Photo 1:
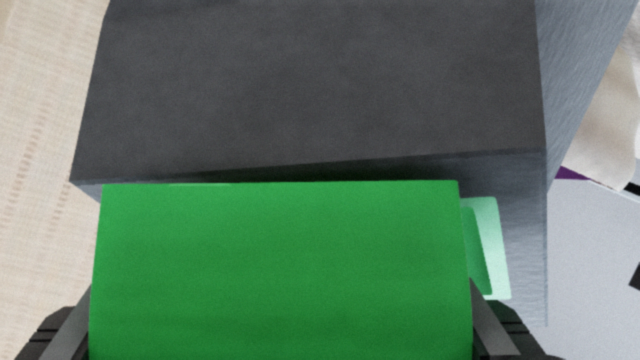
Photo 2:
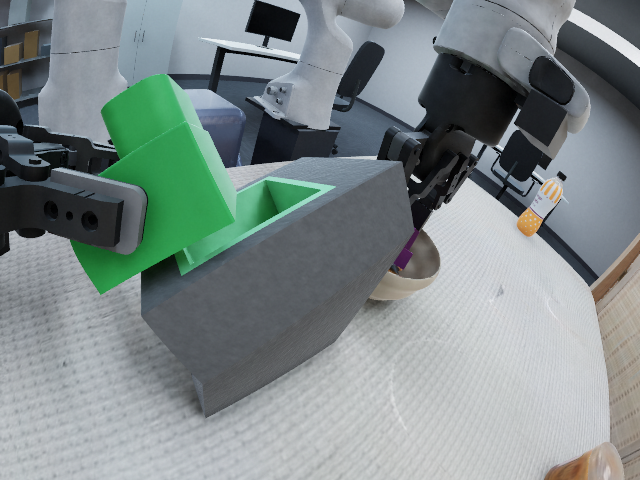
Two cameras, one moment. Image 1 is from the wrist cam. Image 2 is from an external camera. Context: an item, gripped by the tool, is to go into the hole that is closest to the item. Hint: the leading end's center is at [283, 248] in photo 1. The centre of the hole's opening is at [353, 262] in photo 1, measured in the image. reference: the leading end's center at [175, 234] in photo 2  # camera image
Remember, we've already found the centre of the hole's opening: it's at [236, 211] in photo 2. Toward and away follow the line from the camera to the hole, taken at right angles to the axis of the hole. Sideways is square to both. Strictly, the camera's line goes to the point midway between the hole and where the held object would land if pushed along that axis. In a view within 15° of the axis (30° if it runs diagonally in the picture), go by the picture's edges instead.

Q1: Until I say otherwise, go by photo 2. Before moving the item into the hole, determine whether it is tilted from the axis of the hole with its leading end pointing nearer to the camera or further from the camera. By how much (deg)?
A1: nearer, 4.9 deg
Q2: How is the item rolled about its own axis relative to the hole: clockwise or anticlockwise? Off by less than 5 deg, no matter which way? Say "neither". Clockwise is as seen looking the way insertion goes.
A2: clockwise
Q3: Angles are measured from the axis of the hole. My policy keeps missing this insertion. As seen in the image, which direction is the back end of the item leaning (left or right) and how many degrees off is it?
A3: Left, 1.6 degrees
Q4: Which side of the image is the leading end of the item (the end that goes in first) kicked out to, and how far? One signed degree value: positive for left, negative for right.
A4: -1.6°
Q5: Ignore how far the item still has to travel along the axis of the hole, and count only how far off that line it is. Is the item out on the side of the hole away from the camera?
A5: No
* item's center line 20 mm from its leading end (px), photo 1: [283, 341]
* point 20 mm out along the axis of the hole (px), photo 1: [350, 342]
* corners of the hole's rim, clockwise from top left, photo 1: [180, 222], [473, 206], [494, 294], [273, 300]
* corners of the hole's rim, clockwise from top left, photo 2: [174, 228], [265, 179], [322, 189], [190, 265]
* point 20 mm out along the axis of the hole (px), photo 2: [220, 175]
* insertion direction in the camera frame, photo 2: [0.29, 0.83, 0.47]
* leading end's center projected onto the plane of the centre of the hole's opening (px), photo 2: [183, 247]
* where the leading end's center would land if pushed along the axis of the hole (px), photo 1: [285, 217]
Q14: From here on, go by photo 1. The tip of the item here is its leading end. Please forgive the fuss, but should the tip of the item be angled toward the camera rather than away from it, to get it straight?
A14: Yes
